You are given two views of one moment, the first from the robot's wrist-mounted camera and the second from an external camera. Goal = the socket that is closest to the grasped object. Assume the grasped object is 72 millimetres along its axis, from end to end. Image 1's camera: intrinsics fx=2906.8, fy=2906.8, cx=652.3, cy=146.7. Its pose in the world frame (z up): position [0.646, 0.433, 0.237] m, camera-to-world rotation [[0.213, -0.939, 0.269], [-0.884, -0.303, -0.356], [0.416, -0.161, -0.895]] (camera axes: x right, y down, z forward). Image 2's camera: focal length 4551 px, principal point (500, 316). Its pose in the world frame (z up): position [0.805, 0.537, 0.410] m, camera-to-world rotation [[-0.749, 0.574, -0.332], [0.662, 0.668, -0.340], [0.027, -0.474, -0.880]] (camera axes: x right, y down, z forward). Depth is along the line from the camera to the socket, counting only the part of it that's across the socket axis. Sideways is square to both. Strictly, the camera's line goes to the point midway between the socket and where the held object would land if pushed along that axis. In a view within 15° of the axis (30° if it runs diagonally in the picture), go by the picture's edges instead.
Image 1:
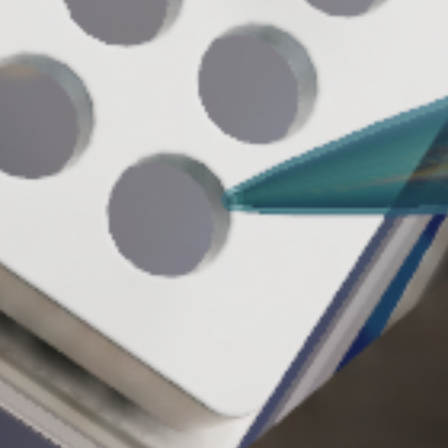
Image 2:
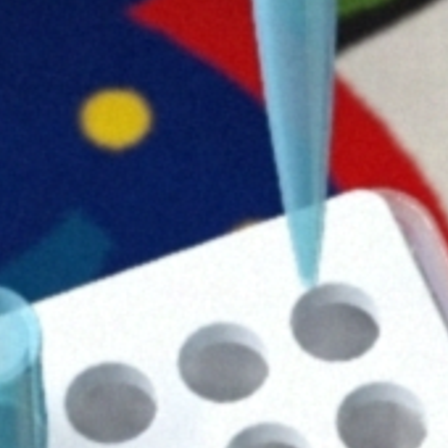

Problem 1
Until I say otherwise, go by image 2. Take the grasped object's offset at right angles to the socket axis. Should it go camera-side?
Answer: Yes.
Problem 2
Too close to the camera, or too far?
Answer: Too far.
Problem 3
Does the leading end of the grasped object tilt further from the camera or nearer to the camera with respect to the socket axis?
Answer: nearer
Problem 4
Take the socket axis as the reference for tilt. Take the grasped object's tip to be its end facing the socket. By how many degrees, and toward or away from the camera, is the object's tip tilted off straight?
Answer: 6 degrees, toward the camera.
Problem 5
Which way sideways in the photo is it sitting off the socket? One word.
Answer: left
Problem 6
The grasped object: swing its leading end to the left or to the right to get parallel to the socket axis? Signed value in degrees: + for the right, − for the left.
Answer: -1
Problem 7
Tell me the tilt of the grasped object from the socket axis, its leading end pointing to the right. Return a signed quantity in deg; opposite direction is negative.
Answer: 1
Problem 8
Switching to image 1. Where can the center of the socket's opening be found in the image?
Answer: (169, 214)
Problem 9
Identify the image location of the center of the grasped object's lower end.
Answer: (232, 199)
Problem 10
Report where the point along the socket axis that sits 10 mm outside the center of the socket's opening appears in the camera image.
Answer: (214, 191)
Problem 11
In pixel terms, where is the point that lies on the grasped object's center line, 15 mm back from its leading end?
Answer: (325, 181)
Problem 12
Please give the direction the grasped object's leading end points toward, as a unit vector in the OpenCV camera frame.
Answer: [-0.48, 0.09, 0.87]
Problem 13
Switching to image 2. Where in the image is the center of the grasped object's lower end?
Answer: (308, 282)
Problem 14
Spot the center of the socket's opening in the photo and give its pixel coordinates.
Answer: (336, 321)
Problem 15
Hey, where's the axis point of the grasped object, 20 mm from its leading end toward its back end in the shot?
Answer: (302, 145)
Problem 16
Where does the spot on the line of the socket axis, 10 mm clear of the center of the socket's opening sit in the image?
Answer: (336, 265)
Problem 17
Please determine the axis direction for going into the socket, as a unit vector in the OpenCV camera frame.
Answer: [-0.03, 0.47, 0.88]
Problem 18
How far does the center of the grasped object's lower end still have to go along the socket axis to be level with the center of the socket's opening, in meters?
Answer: 0.0049 m
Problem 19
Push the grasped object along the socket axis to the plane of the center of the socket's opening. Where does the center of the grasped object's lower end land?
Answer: (309, 309)
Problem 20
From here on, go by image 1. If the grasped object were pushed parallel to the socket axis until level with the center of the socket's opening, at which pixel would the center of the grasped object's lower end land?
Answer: (210, 211)
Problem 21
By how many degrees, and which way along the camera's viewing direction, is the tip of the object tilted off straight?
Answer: 2° toward the camera
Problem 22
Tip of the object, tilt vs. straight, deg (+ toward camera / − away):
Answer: 2°
